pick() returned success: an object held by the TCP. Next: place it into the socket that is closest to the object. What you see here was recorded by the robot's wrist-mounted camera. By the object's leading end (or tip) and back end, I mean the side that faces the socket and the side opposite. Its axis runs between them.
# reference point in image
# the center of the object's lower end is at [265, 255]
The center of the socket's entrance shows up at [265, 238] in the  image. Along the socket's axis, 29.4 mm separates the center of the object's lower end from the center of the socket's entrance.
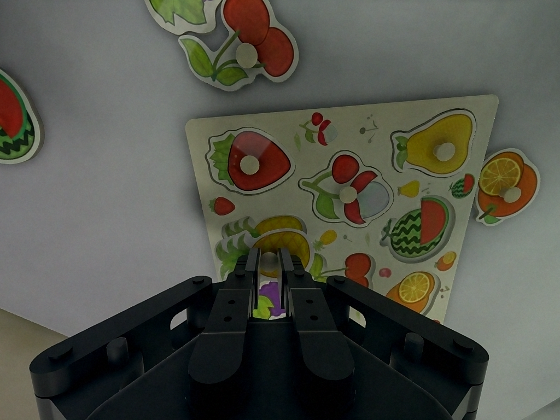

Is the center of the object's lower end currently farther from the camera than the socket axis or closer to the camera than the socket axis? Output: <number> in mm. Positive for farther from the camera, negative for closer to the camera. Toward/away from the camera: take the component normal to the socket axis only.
-2.0

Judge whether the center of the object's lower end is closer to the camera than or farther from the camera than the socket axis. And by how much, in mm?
Closer, 2.0 mm

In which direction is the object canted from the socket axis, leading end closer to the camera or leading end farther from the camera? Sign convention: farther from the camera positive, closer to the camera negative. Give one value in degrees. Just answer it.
23

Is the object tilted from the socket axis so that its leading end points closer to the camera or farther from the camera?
Farther

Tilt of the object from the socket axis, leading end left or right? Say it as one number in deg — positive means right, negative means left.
0

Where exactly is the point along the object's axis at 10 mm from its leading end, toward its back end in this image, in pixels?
[265, 257]

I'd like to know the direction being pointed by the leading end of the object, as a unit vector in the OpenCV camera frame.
[-0.06, 0.03, 1.00]

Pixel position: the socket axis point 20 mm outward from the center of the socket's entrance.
[265, 250]

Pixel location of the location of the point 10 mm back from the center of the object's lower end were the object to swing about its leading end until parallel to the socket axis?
[265, 263]

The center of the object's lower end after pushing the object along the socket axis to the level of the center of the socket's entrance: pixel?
[265, 235]

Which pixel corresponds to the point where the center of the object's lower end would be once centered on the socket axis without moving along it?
[266, 257]
